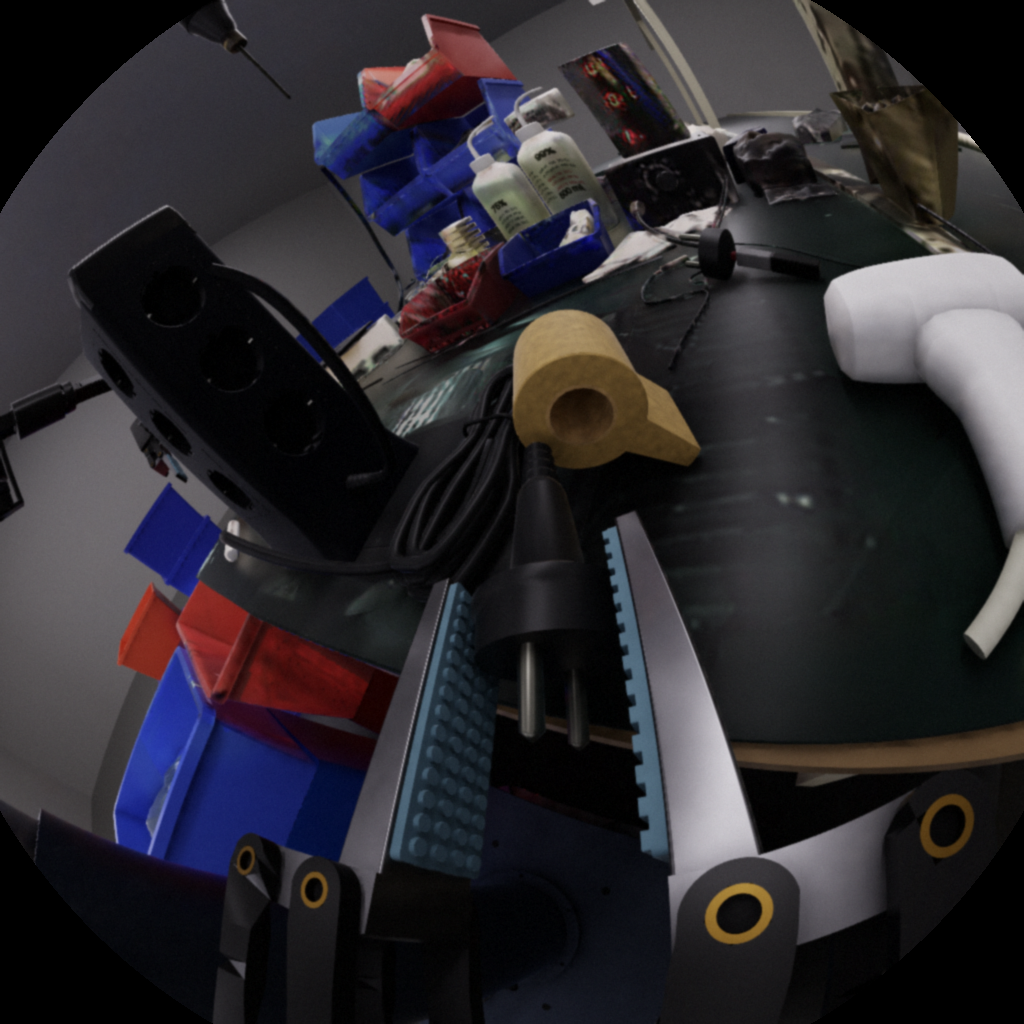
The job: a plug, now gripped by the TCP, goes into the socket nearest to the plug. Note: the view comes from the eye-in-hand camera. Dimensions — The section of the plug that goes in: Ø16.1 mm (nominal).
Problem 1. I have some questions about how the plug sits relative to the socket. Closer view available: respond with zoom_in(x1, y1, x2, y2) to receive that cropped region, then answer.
zoom_in(410, 280, 720, 590)
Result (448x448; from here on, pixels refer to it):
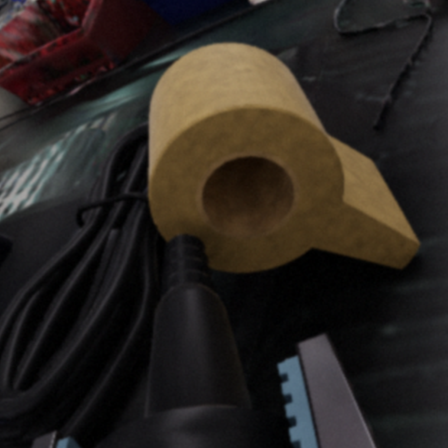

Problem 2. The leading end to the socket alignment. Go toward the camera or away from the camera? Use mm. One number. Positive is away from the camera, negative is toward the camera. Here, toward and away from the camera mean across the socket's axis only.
-6.7

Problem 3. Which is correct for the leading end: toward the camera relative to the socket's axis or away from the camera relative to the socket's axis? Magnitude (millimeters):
6.7 mm away

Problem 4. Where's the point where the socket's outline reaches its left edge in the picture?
[202, 203]

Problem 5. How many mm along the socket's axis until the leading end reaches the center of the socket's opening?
2.7 mm

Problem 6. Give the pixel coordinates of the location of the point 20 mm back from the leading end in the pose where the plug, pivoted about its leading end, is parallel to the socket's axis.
[188, 306]

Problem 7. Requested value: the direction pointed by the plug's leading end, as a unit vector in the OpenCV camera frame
[-0.01, -0.76, 0.65]

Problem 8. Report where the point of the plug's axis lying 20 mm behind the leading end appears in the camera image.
[190, 311]

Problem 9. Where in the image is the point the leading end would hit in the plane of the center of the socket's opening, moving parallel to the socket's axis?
[183, 233]

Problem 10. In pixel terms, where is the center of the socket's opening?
[248, 197]

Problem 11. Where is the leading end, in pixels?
[184, 241]

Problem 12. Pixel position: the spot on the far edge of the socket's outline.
[252, 234]
